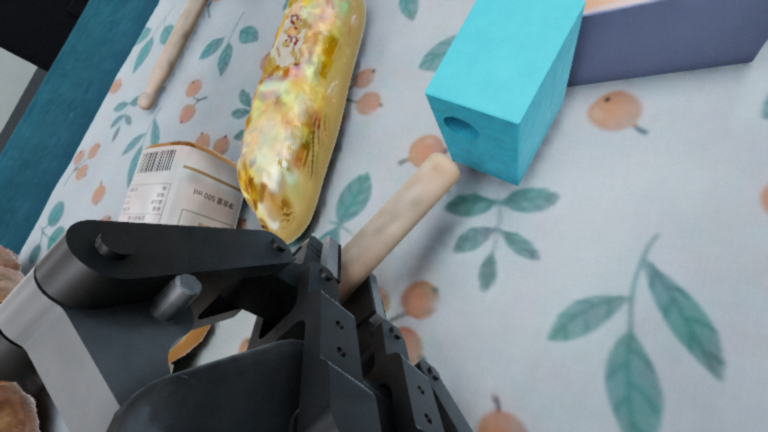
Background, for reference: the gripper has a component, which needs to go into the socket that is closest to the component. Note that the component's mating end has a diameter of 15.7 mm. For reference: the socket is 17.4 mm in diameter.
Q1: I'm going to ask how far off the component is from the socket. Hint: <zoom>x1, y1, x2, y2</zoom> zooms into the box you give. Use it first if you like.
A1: <zoom>330, 90, 560, 320</zoom>
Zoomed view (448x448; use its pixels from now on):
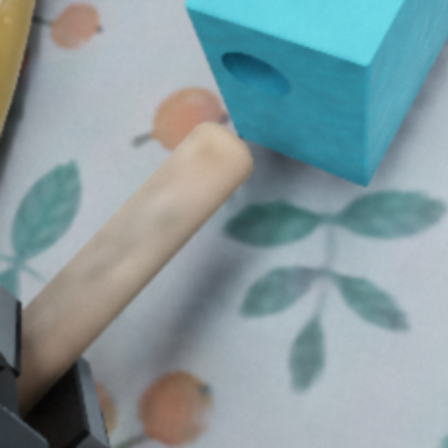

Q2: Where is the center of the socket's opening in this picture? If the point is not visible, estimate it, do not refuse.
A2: x=256, y=74

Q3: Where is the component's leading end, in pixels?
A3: x=235, y=137

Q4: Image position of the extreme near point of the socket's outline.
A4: x=263, y=60

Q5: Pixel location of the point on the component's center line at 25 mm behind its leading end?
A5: x=157, y=220

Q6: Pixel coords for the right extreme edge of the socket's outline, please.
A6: x=290, y=92

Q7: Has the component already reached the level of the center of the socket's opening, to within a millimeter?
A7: no

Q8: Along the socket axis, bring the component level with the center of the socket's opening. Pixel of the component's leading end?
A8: x=271, y=73

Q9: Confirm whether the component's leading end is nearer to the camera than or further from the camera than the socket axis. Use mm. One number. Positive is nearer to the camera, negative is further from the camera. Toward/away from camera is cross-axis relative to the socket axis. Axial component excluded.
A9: 4

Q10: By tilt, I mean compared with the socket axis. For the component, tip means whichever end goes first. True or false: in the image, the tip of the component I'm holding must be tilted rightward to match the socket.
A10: False

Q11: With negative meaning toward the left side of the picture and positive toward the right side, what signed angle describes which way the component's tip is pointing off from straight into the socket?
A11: +14°

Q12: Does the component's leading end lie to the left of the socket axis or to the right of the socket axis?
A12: right

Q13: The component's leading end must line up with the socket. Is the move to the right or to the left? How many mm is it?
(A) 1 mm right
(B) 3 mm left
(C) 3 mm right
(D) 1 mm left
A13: B

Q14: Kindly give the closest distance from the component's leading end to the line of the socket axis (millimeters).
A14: 5
